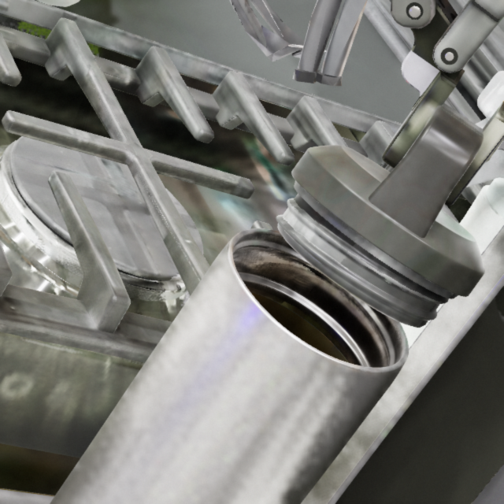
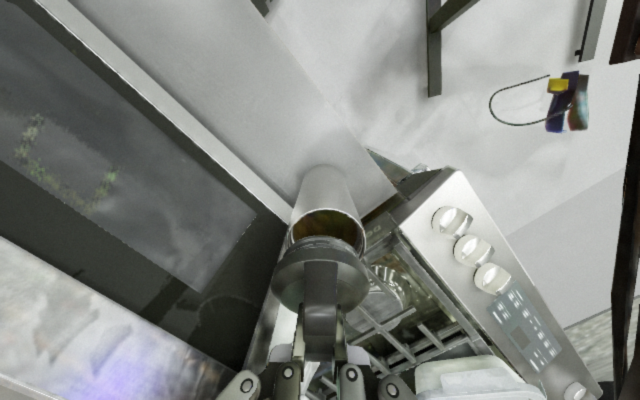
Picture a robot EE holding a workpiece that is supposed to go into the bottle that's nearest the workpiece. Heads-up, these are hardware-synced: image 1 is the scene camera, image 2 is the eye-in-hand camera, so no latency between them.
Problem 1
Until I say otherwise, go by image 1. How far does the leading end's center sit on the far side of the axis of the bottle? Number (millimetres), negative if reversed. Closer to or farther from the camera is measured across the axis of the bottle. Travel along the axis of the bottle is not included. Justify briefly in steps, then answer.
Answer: Image 1: leading end at [348, 278], bottle at [319, 298]
Image 2: leading end at [320, 258], bottle at [325, 245]
Let g be the gap along the axis, d the offset away from image 1's camera, and s the offset to the right in image 1
s ≈ 4.0 mm
In image 1 it looks 11.6 mm out along the axis: 0.91 g + 0.41 d = 11.6
In image 2 it looks 11.3 mm out along the axis: 0.55 g + 0.83 d - 0.08 s = 11.3
Solving: g = 9.2 mm, d = 7.9 mm
So: +7.9
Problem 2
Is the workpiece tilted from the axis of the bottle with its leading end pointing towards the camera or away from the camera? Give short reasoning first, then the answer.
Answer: If it were straight, the workpiece would be seen about 67° from end-on
It's seen about 82° from end-on
Its back end leans 82 - 67 = 15° away from the camera, so its leading end points towards the camera
So: towards
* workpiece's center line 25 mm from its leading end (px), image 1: [389, 219]
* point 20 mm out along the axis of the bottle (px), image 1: [350, 255]
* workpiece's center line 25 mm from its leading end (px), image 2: [320, 285]
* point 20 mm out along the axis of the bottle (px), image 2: [326, 259]
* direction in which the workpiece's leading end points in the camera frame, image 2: [0.01, -0.59, 0.80]
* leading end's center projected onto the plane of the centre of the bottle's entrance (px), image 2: [320, 252]
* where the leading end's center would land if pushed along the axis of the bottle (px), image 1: [334, 297]
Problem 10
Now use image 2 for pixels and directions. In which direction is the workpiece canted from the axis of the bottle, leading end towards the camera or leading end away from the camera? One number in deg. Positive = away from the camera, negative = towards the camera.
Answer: -16
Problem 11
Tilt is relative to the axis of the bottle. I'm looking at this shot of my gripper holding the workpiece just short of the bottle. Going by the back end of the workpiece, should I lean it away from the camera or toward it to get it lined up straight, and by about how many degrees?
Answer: Toward the camera, 16°
